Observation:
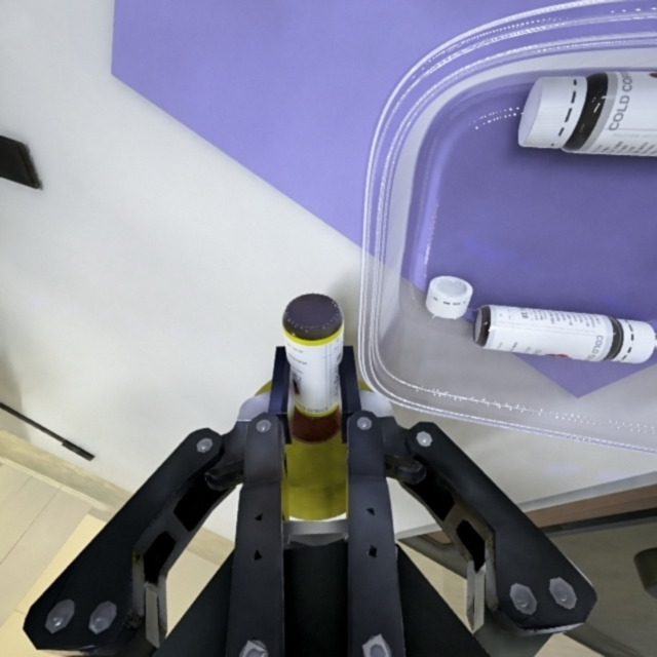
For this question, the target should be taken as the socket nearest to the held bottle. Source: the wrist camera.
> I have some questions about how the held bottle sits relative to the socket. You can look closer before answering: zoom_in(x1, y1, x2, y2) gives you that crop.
zoom_in(170, 250, 420, 500)
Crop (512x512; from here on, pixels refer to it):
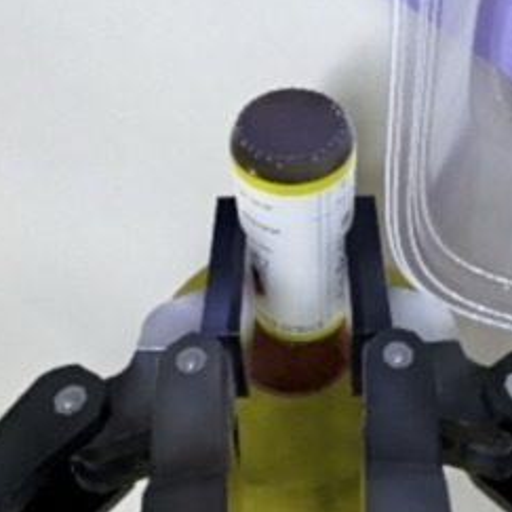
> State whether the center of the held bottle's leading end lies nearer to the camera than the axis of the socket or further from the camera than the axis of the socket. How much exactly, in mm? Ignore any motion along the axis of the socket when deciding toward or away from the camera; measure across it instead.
2.2 mm further
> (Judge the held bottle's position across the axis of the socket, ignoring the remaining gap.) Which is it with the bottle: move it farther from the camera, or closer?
Move it closer to the camera, 2.2 mm.
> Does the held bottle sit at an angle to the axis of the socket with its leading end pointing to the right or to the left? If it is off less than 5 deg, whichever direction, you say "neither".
neither
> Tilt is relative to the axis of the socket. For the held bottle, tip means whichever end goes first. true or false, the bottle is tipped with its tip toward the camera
false
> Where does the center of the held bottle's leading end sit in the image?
(302, 320)
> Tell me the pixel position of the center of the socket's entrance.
(294, 341)
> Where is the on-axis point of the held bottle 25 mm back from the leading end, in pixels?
(299, 264)
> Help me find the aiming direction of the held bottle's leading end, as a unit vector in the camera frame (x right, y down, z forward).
[0.00, 0.69, 0.72]
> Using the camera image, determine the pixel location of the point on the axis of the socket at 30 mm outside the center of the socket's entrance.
(289, 265)
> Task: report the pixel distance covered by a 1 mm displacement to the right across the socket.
3.8
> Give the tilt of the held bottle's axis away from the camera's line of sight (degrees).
31
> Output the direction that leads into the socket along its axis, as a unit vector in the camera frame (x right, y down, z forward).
[0.01, 0.77, 0.64]
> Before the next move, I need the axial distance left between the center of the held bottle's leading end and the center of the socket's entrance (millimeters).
5.8
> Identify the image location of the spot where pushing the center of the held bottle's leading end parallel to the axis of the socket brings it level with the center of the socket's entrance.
(302, 333)
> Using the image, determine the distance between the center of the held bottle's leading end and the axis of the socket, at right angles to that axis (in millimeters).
3.2
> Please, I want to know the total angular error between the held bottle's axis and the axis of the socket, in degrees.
6
